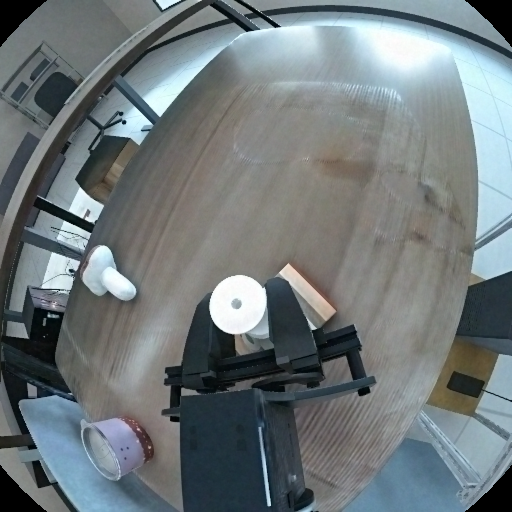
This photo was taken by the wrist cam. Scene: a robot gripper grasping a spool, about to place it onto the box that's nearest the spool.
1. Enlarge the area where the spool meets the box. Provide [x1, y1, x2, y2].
[160, 210, 380, 430]
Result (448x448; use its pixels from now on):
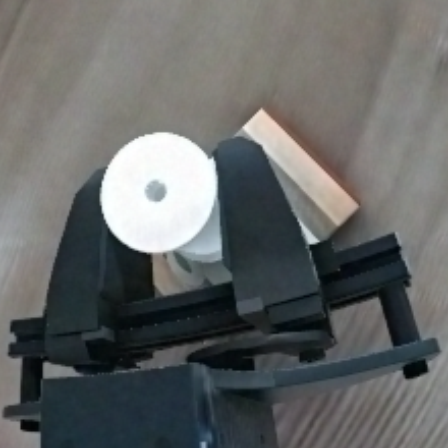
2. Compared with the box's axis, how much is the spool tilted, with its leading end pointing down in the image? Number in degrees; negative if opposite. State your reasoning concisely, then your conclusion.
Leading end at (207, 217)
30 mm back along its center line: (179, 204)
If it were straight, that would be at (174, 216)
The difference has a component of 12.3 px up in the image
At about 3.56 px/mm, that's 12.3 / 3.56 = 3.5 mm
Its back end leans asin(3.5 / 30) = 7° that way, so its leading end points down in the image
Final answer: 7
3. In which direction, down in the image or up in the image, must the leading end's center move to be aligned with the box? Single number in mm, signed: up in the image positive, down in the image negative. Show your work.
Leading end at (207, 217), box at (234, 227)
Gap along the axis ≈ 3.8 mm
Pushed straight on, it lands at (210, 218)
Its miss has a component of 9.4 px up in the image
Scale that way ≈ 2.88 px/mm
Offset = 9.4 / 2.88 = 3.3 mm
Final answer: -3.3
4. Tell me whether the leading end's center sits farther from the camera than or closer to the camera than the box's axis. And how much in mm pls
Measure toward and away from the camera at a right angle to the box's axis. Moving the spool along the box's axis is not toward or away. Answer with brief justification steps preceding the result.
Leading end at (207, 217), box at (234, 227)
Gap along the axis ≈ 3.8 mm
Pushed straight on, it lands at (210, 218)
Its miss has a component of 24.2 px farther from the camera
Scale that way ≈ 2.8 px/mm
Offset = 24.2 / 2.8 = 8.6 mm
Final answer: 8.6 mm farther
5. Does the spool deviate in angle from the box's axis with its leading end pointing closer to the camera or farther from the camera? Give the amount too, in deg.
3 degrees farther
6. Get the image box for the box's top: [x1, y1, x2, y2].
[120, 104, 363, 346]
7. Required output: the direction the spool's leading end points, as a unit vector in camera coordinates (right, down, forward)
[0.28, 0.38, 0.88]
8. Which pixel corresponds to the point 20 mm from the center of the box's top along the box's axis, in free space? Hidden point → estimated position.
(218, 228)
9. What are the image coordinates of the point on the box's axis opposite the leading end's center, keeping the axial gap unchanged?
(231, 227)
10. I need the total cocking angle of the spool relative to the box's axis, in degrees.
7
